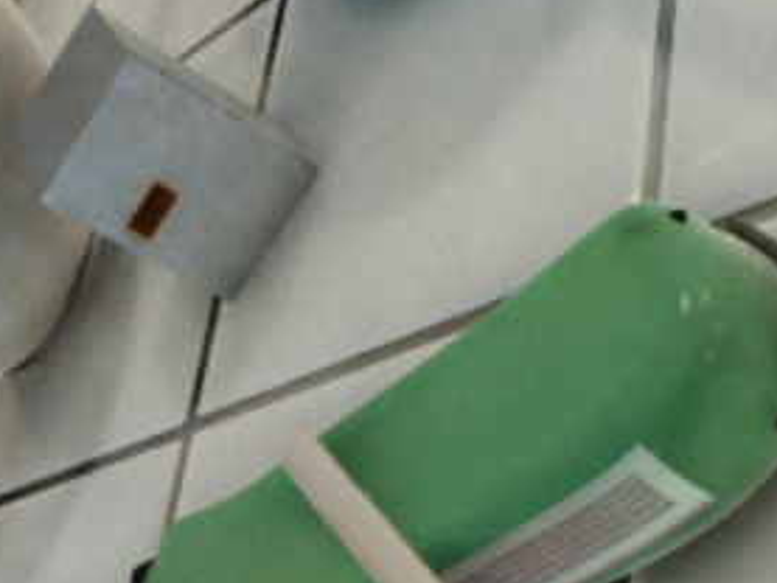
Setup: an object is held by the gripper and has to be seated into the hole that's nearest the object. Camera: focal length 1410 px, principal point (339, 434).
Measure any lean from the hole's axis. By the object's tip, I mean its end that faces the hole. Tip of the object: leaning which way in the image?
Left
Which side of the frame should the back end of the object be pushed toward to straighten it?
Left
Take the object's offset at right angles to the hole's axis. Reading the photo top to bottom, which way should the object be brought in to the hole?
Toward the top
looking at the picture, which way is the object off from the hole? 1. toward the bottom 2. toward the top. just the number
1
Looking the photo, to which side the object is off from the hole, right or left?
Left
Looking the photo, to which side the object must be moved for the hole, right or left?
Right
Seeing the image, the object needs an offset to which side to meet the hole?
The right
